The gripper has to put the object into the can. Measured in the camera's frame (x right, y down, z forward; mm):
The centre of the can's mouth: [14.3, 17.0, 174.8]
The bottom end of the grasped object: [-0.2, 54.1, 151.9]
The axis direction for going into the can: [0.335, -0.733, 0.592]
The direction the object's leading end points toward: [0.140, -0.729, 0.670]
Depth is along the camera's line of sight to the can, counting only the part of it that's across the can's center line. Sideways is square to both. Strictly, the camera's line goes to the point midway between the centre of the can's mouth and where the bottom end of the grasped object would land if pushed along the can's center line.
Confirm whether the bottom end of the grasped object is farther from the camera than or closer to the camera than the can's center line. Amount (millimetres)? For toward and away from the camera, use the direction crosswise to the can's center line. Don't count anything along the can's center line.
5.3 mm farther
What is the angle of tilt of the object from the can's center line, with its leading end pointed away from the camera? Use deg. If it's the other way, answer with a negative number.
5
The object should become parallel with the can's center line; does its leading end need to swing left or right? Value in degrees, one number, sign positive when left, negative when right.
-11
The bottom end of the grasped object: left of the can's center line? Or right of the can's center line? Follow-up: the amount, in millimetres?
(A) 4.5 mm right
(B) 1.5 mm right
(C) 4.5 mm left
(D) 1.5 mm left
B
